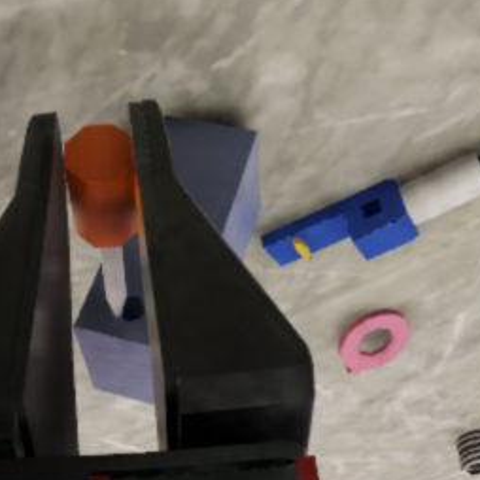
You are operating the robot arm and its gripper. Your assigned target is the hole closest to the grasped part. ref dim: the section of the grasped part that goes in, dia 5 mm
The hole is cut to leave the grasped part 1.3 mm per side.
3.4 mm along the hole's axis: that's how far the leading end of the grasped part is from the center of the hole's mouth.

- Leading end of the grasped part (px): (118, 313)
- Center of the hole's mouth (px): (131, 308)
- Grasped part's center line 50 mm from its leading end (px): (107, 216)
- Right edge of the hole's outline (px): (145, 304)
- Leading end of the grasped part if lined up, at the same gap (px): (129, 302)
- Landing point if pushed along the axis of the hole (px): (119, 319)
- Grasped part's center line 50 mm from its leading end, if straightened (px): (88, 202)
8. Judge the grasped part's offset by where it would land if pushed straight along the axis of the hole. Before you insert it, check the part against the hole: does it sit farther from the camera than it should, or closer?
Closer
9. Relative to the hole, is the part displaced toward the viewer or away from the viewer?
Toward the viewer
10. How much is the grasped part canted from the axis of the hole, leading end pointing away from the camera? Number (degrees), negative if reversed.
+5
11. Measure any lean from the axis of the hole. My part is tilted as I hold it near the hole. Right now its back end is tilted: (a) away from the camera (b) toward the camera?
b
